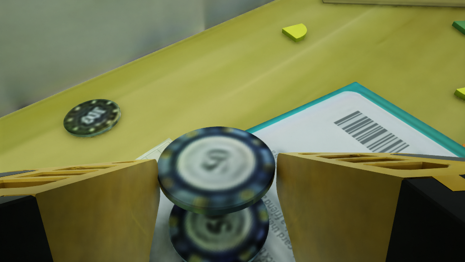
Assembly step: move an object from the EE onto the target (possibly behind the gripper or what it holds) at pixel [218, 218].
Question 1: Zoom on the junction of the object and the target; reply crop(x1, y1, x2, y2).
crop(80, 22, 320, 262)
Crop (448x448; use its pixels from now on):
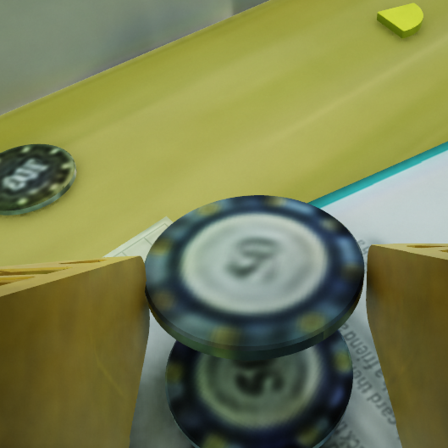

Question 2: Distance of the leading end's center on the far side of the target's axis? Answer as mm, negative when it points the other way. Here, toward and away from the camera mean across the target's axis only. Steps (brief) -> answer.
Leading end at [254, 272], target at [259, 366]
Gap along the axis ≈ 26.5 mm
Pushed straight on, it lands at [260, 349]
Its miss has a component of 17.0 px farther from the camera
Scale that way ≈ 4.14 px/mm
Offset = 17.0 / 4.14 = 4.1 mm
Answer: 4.1

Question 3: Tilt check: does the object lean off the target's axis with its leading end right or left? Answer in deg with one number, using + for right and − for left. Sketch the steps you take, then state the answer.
Leading end at [254, 272]
10 mm back along its center line: [252, 231]
If it were straight, that would be at [252, 235]
The difference has a component of 0.9 px right
At about 5.77 px/mm, that's 0.9 / 5.77 = 0.2 mm
Its upper end leans asin(0.2 / 10) = 1° that way, so its leading end points left
Answer: -1

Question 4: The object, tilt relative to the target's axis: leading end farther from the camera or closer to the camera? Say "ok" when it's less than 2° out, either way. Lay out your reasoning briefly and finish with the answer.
If it were straight, the object would be seen about 39° from end-on
It's seen about 46° from end-on
Its upper end leans 46 - 39 = 7° farther from the camera, so its leading end points closer to the camera
Answer: Closer
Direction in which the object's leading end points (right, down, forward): [0.01, 0.79, 0.61]
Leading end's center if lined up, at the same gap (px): [253, 290]
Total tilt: 7°
